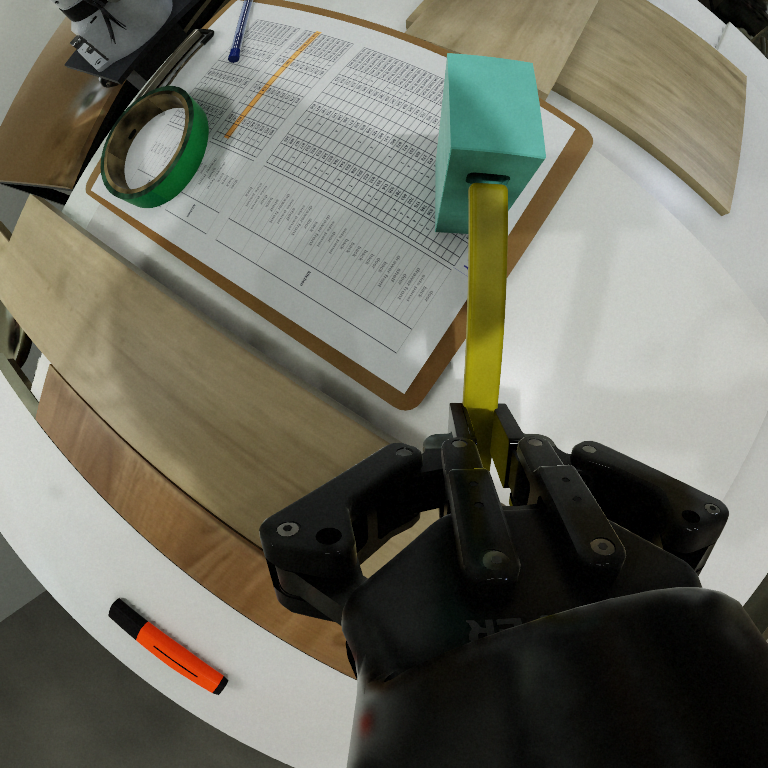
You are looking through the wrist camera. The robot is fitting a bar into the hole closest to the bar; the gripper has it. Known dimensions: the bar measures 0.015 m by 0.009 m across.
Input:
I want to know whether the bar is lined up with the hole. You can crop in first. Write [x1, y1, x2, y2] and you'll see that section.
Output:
[370, 150, 570, 350]
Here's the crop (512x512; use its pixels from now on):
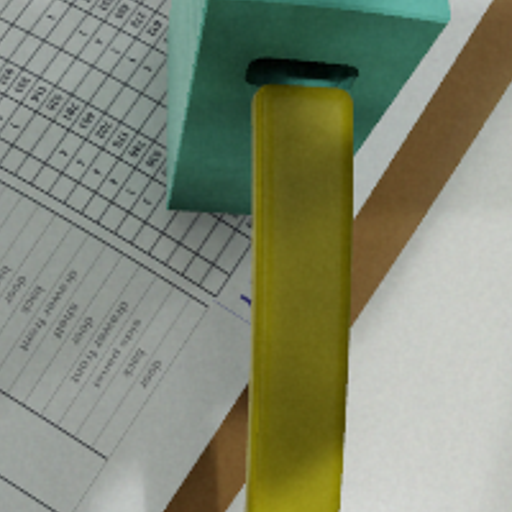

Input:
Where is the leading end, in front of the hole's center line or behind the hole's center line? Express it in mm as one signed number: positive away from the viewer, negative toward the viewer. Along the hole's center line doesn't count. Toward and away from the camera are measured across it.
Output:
2.2

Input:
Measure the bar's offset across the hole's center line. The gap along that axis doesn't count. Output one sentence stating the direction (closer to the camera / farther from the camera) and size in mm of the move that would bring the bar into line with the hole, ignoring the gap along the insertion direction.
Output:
Move it 2.2 mm closer to the camera.

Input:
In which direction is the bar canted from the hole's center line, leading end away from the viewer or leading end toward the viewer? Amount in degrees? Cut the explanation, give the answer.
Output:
14 degrees toward

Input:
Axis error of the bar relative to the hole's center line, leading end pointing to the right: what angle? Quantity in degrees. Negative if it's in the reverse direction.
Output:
1

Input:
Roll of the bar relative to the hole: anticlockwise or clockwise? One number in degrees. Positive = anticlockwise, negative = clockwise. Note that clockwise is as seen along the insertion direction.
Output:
0

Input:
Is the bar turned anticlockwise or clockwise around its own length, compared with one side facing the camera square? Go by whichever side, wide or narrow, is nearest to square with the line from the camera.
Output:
clockwise
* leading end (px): (301, 88)
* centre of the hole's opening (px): (301, 75)
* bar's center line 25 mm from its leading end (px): (301, 246)
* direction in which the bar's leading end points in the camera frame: [-0.01, -0.94, -0.34]
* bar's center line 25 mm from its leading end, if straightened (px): (305, 240)
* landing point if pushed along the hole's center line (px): (301, 81)
